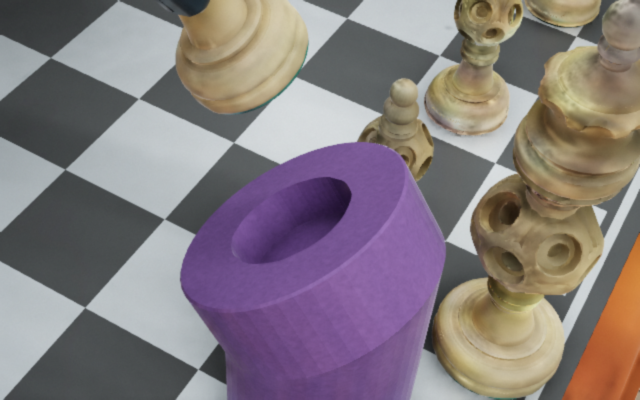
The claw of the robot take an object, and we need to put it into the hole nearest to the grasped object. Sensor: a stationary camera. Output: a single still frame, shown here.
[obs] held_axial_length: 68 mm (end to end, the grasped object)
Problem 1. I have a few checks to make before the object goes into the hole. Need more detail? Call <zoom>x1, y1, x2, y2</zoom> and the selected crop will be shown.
<zoom>120, 0, 480, 360</zoom>
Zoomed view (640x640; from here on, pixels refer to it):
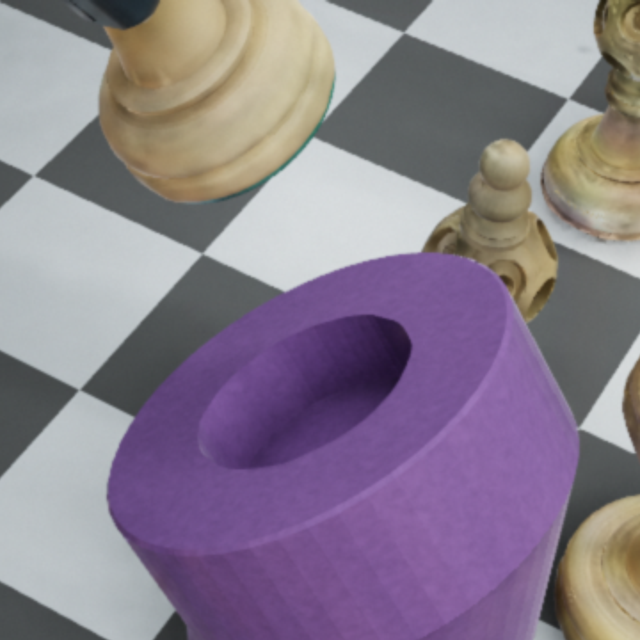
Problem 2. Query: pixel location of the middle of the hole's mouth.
[302, 389]
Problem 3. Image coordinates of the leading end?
[235, 110]
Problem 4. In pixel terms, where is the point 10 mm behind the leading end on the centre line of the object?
[191, 60]
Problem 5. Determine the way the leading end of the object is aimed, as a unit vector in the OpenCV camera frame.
[0.47, 0.48, 0.74]
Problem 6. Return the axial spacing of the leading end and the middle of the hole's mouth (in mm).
36.9
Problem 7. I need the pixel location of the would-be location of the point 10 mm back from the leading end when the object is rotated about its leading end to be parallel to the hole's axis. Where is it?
[195, 40]
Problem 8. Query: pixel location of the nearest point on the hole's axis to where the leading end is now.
[161, 160]
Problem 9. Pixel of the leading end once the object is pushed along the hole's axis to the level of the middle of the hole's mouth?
[369, 341]
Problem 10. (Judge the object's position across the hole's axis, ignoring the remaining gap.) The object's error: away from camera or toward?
Away from the camera.
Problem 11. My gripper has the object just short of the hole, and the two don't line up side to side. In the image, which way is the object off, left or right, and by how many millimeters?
Right, 10.9 mm
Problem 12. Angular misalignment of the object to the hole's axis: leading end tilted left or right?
Right
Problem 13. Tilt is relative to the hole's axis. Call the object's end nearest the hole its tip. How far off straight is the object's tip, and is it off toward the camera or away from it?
21°, away from the camera
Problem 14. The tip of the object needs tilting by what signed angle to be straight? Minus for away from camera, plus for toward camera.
+21°
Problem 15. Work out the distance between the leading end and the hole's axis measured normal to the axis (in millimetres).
11.1
